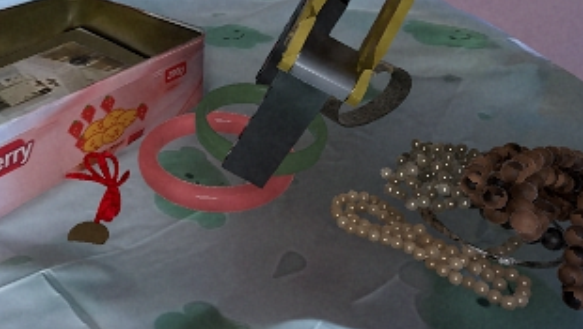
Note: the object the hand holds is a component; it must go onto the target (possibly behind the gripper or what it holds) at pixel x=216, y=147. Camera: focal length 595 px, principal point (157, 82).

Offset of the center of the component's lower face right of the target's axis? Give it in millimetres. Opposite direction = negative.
21.9
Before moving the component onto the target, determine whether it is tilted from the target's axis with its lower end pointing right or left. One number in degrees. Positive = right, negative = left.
-6.6
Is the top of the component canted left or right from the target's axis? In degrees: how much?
6.6 degrees right
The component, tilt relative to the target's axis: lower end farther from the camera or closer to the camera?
farther
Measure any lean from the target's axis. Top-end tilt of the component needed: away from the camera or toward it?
The top end needs tilting 3.4° away from the camera.
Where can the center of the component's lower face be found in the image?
(258, 135)
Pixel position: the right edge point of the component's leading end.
(322, 145)
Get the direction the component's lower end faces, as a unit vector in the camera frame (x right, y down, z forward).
[-0.09, 0.85, 0.52]
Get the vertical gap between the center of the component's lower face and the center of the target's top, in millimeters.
7.4
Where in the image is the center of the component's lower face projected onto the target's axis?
(216, 135)
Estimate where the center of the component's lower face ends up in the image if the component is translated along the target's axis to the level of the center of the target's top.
(257, 147)
